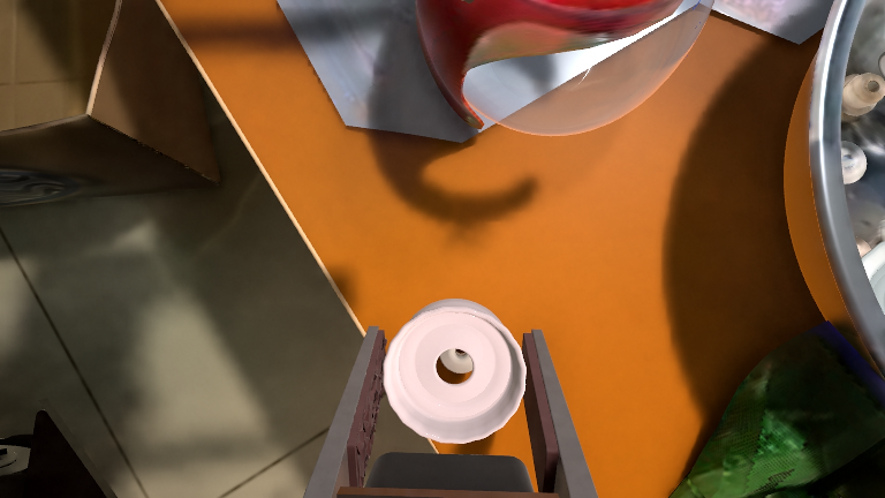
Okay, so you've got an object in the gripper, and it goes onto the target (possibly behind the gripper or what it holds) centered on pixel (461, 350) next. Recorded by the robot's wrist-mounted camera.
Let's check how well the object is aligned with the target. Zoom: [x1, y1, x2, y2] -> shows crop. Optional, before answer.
[380, 290, 550, 460]
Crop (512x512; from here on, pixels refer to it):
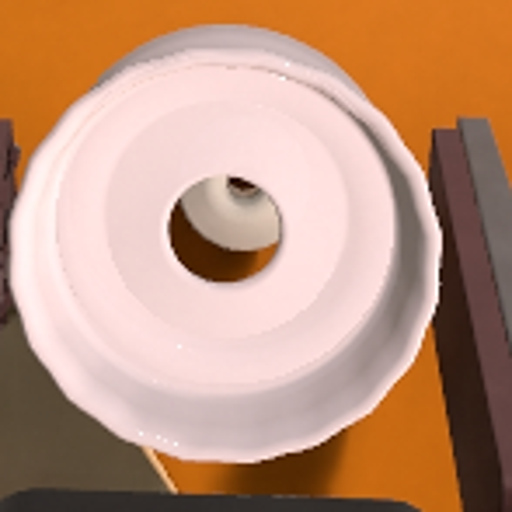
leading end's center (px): (225, 188)
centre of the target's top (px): (244, 182)
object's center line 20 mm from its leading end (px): (223, 250)
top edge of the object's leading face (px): (224, 23)
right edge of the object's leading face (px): (395, 189)
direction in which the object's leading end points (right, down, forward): [0.04, -0.14, 0.99]
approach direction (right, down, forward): [0.04, 0.08, 1.00]
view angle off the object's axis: 19°
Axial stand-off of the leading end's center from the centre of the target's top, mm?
Hard to tell from nearly end-on: about 0 to 9 mm. A look from the side would help.
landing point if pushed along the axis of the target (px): (226, 183)
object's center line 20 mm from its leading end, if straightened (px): (223, 210)
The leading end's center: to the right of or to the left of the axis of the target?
left
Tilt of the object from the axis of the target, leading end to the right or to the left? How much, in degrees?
0°
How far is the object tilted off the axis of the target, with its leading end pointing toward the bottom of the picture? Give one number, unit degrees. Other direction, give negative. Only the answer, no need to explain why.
-13
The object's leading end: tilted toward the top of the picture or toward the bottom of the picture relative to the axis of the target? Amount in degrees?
up, 13°
